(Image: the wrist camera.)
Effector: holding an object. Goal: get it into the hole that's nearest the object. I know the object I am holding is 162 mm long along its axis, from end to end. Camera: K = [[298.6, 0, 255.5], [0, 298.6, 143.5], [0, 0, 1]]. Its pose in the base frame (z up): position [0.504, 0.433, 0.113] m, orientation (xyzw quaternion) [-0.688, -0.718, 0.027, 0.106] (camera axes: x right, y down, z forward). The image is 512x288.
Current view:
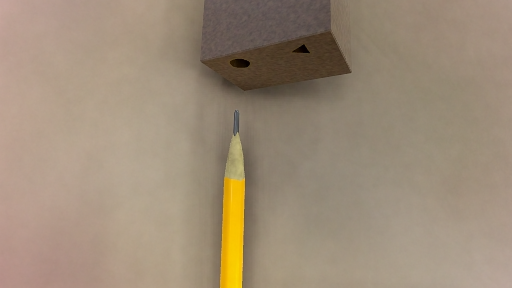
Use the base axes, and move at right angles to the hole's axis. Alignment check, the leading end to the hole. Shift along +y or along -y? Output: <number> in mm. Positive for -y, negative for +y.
0
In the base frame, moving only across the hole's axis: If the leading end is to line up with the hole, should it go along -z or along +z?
+z
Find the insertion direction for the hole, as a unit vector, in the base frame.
[-1.00, 0.00, 0.00]
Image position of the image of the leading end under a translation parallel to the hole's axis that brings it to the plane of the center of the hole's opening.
(238, 72)
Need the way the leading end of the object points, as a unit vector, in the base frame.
[-1.00, -0.01, 0.00]
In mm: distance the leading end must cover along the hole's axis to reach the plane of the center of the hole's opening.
15 mm
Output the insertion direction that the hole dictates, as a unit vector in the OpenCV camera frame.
[0.03, -0.98, 0.19]
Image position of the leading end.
(236, 109)
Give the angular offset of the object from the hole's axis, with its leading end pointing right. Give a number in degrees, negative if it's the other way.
-1
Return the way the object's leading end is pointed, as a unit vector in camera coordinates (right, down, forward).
[0.02, -0.98, 0.18]
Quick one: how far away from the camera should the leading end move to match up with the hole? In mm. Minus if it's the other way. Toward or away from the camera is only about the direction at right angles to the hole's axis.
-8
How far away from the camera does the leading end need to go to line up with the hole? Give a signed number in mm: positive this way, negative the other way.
-8
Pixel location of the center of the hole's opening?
(239, 63)
